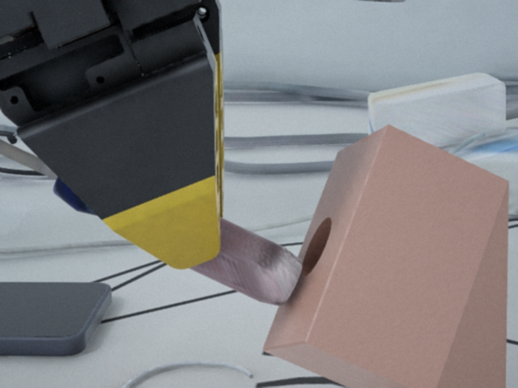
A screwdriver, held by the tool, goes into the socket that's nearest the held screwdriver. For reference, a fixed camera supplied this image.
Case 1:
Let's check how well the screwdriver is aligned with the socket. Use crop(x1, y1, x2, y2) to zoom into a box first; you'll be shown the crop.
crop(160, 138, 410, 388)
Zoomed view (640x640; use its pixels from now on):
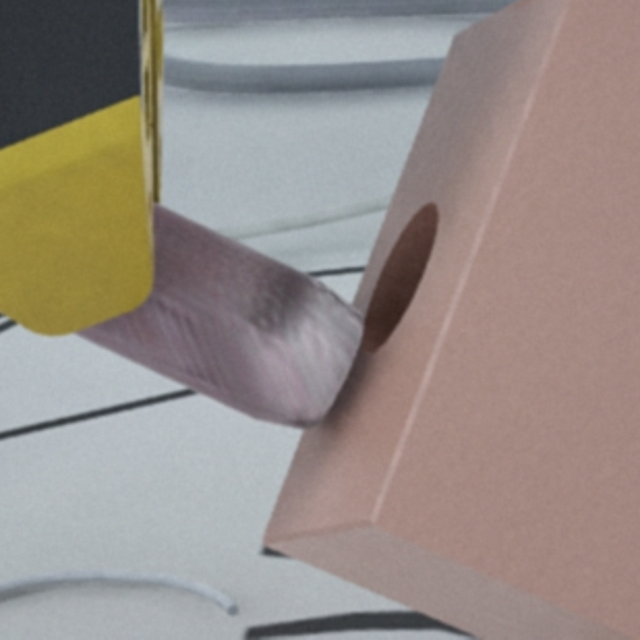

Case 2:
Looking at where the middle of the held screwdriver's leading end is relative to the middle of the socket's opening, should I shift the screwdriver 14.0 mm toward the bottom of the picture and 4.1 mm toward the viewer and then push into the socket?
No. That move goes the wrong way. Swing the screwdriver's rear end 7 degrees toward the viewer, pivoting on its leading end. Move the screwdriver 14.0 mm toward the top of the picture and 4.1 mm toward the viewer. Then guide it straight in.
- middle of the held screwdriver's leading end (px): [346, 377]
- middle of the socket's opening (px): [399, 278]
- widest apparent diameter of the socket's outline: 164 px
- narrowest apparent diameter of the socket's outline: 40 px
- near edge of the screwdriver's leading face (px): [352, 381]
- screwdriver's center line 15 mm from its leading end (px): [238, 326]
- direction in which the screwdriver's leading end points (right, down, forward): [0.90, 0.43, 0.07]
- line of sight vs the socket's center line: 76 degrees

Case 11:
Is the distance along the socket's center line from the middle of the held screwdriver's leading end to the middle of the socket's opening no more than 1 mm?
yes
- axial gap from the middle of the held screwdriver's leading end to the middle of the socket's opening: 0.1 mm
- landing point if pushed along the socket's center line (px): [347, 377]
